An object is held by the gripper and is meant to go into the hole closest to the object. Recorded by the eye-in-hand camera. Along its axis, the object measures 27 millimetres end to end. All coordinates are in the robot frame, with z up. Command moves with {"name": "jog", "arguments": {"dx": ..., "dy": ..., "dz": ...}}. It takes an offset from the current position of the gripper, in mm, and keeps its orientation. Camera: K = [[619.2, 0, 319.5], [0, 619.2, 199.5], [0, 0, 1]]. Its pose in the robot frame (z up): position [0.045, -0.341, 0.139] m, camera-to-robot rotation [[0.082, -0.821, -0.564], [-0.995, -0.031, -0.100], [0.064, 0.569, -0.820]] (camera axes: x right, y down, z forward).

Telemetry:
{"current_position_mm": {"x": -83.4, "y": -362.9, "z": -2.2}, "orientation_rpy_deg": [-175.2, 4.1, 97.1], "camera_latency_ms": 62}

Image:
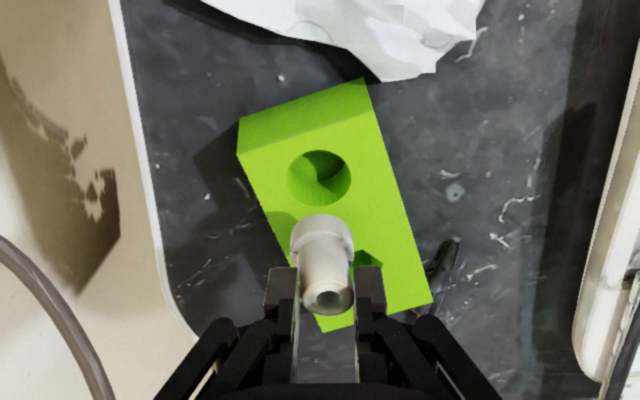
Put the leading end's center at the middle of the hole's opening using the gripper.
{"name": "jog", "arguments": {"dx": 9.3, "dy": 0.6, "dz": -20.8}}
